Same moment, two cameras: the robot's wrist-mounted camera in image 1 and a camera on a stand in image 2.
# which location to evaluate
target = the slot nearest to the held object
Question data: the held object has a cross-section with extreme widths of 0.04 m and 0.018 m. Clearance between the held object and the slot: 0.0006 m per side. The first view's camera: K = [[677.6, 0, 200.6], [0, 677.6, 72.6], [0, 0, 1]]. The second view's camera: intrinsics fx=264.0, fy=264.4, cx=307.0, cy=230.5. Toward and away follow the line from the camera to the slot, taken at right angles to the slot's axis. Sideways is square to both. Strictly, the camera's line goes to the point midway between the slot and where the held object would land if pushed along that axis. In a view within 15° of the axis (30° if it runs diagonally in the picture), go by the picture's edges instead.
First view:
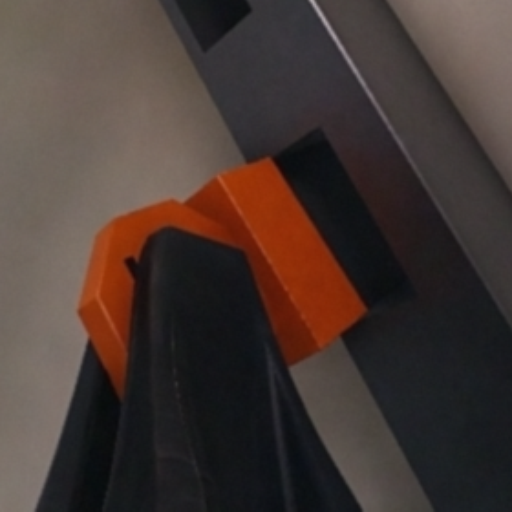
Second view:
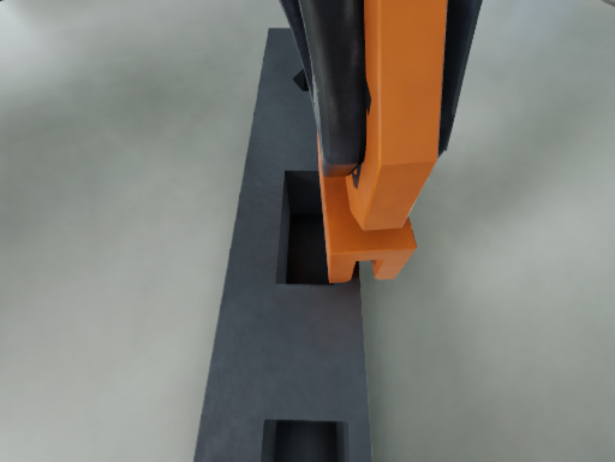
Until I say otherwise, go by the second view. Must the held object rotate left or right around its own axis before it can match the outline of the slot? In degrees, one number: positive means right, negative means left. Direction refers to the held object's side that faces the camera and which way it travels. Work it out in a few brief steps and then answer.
Across its leading end, its midline runs from (323, 220) to (381, 216)
Matched to the slot, that would run from (323, 218) to (381, 218)
So it's rolled about 4° right
Answer: -4
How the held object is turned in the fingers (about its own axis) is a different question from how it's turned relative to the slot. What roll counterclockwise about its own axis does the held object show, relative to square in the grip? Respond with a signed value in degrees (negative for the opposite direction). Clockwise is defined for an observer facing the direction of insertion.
3
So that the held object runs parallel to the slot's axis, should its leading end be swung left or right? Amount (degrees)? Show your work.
Leading end at (352, 218)
50 mm back along its center line: (381, 43)
If it were straight, that would be at (403, 42)
The difference has a component of 21.4 px left
At about 7.1 px/mm, that's 21.4 / 7.1 = 3.0 mm
Its back end leans asin(3.0 / 50) = 3° that way, so its leading end points right
Answer: left, 3 deg
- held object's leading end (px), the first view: (291, 248)
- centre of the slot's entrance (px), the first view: (335, 224)
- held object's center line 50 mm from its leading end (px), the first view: (145, 329)
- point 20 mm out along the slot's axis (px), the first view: (285, 252)
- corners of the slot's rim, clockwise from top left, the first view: (263, 162), (319, 125), (419, 296), (351, 323)
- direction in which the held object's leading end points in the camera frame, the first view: [0.62, -0.08, 0.78]
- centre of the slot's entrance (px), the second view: (310, 221)
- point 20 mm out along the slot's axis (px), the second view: (311, 181)
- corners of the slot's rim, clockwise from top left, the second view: (284, 170), (338, 171), (343, 285), (275, 283)
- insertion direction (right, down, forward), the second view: [0.00, 0.46, 0.89]
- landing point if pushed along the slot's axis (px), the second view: (351, 222)
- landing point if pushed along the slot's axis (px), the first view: (296, 245)
